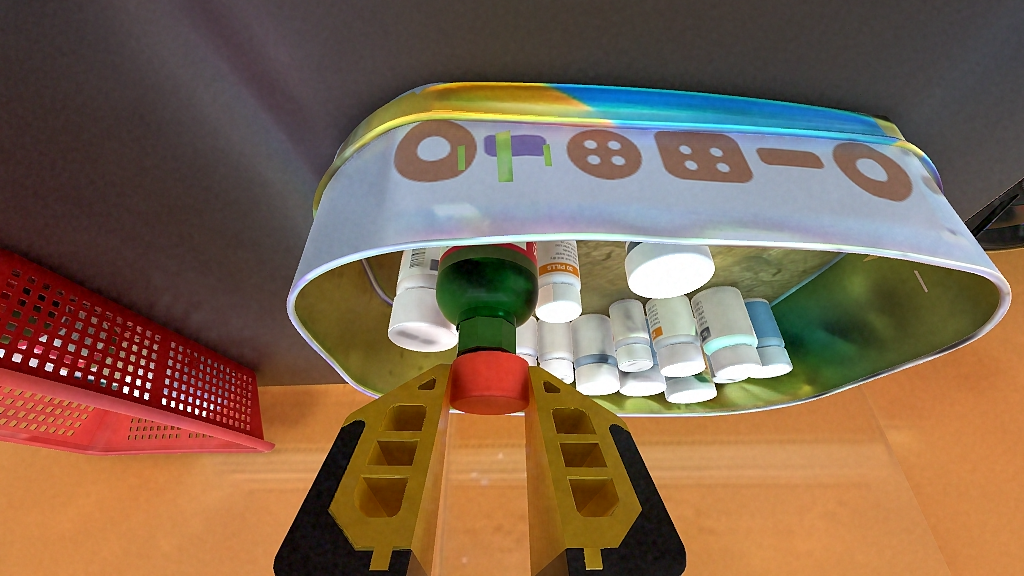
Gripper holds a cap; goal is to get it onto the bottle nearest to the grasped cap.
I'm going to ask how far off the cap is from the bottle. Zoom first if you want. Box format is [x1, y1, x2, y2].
[430, 310, 570, 450]
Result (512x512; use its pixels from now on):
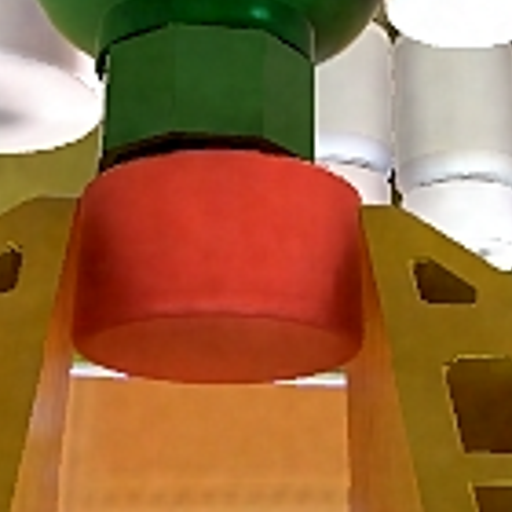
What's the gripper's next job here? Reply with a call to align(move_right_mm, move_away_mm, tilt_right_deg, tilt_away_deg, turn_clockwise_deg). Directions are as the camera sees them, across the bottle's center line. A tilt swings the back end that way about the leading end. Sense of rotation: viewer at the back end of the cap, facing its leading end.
align(-1.8, -0.1, 0, 0, 0)
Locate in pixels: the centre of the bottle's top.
(205, 174)
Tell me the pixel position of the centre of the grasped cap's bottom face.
(222, 200)
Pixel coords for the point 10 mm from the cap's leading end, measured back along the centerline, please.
(219, 302)
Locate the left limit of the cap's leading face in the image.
(81, 197)
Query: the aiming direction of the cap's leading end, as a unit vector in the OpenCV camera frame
[0.00, -0.85, 0.52]
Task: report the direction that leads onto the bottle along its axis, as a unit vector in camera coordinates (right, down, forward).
[0.00, -0.85, 0.52]
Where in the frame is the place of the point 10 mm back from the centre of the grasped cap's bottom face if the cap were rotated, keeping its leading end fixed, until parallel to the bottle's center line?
(219, 302)
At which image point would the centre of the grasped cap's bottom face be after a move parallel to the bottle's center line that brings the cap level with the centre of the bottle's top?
(223, 175)
